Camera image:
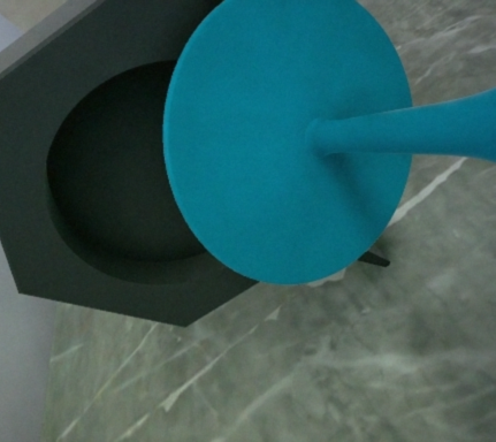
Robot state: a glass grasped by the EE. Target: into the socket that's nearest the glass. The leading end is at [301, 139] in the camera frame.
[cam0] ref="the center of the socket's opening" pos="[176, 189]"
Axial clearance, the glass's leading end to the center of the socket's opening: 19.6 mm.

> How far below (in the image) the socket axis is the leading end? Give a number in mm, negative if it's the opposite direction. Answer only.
-22.2
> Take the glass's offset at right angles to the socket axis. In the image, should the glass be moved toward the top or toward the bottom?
Bottom
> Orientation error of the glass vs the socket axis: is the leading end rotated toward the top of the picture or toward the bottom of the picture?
Down
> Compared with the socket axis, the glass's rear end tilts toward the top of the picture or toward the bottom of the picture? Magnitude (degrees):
Up, 24°
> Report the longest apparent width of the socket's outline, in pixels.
254 px
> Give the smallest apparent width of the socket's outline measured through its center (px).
220 px
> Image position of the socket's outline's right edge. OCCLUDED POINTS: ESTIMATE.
[294, 175]
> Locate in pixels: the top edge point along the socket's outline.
[172, 60]
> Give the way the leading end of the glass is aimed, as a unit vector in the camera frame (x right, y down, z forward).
[-0.41, -0.12, 0.90]
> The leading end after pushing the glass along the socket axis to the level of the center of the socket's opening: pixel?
[274, 112]
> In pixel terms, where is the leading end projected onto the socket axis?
[190, 224]
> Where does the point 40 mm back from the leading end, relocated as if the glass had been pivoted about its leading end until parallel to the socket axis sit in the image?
[389, 225]
